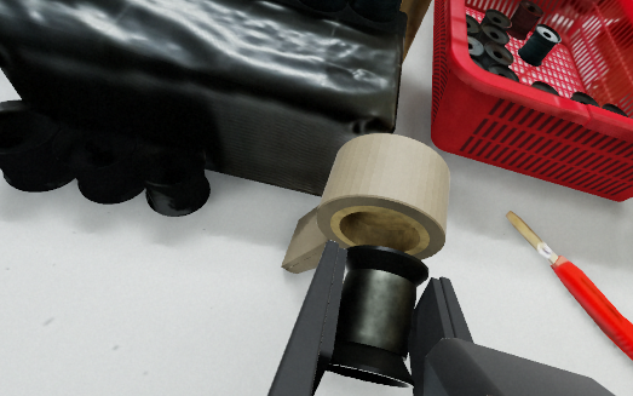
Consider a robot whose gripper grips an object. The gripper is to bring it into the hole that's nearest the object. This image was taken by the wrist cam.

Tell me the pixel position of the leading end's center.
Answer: (385, 264)

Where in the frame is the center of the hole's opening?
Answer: (379, 233)

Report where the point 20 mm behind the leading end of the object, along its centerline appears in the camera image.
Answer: (372, 325)

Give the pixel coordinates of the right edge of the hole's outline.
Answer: (419, 242)

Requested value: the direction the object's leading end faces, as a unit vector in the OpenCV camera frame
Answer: [0.19, -0.79, 0.59]

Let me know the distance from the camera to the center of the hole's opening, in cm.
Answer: 13.9 cm

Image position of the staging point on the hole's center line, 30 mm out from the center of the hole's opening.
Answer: (362, 313)

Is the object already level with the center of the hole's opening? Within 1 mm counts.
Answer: No

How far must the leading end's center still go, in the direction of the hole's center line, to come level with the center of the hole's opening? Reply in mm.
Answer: 14.1 mm

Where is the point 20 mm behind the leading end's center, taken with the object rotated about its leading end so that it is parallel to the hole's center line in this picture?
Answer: (373, 324)

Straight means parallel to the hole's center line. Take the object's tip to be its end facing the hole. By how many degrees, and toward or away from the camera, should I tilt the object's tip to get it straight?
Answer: 3 degrees, away from the camera.

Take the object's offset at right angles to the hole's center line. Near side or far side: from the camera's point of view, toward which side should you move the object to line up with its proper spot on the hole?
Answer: Far side

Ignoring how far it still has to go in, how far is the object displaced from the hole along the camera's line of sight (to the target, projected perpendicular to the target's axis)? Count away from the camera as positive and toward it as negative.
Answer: -5.4 mm
